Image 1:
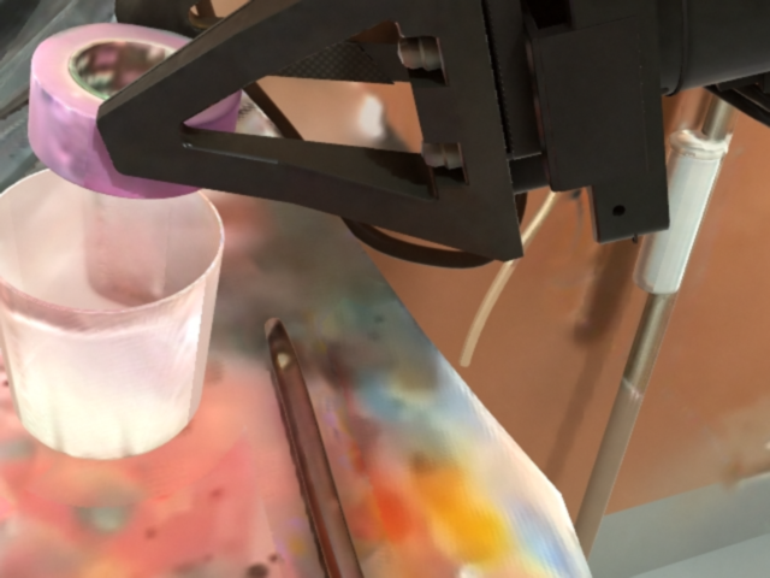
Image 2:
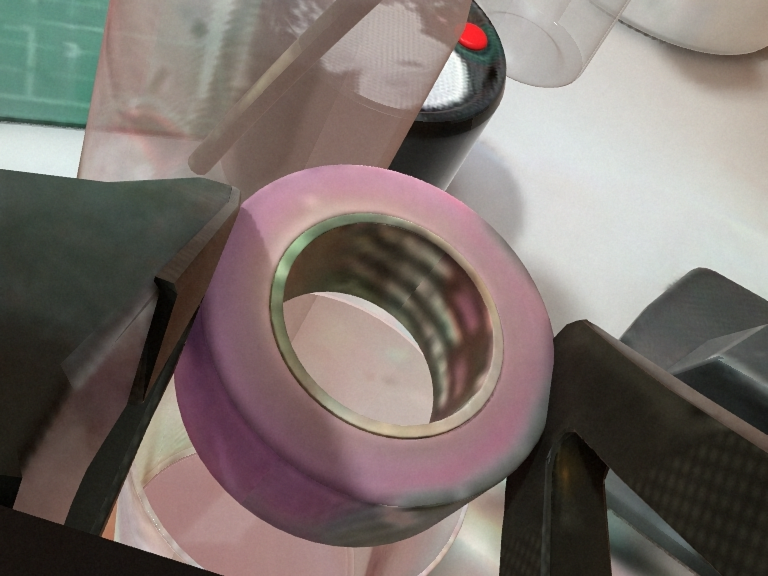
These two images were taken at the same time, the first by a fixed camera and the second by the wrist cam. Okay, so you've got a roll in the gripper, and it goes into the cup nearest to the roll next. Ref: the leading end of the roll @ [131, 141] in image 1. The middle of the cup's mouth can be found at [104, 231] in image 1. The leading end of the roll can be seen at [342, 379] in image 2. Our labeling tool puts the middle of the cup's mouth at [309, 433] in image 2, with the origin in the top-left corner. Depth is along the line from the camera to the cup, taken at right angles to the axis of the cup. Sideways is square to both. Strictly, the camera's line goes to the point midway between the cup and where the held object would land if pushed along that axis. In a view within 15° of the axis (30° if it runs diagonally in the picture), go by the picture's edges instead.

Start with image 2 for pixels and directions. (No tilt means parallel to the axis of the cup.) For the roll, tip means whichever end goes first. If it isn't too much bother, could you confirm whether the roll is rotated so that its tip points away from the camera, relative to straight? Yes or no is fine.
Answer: Yes
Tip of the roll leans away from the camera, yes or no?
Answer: Yes
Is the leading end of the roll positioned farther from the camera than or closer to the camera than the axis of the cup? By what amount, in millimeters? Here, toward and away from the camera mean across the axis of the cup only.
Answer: 6.6 mm closer
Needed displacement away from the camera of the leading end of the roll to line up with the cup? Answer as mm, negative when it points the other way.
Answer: +6.6
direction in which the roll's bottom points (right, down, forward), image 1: [-0.23, 0.77, 0.60]
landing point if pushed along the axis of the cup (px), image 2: [289, 466]
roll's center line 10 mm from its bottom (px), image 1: [135, 101]
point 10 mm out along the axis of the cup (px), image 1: [103, 196]
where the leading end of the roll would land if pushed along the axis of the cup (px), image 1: [132, 237]
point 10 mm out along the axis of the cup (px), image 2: [328, 402]
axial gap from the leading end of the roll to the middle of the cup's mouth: 26.5 mm
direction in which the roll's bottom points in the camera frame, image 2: [-0.36, 0.48, 0.80]
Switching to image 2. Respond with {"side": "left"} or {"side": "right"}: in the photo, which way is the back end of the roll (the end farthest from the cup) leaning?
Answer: {"side": "right"}
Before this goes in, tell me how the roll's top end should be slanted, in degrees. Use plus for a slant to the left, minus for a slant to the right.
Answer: +4.3°
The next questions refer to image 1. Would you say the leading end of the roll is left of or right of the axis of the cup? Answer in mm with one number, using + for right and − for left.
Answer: +6.2
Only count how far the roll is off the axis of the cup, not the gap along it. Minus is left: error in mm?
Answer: 6.2 mm
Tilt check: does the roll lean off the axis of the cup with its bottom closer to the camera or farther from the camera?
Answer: closer
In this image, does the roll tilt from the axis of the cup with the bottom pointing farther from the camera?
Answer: no
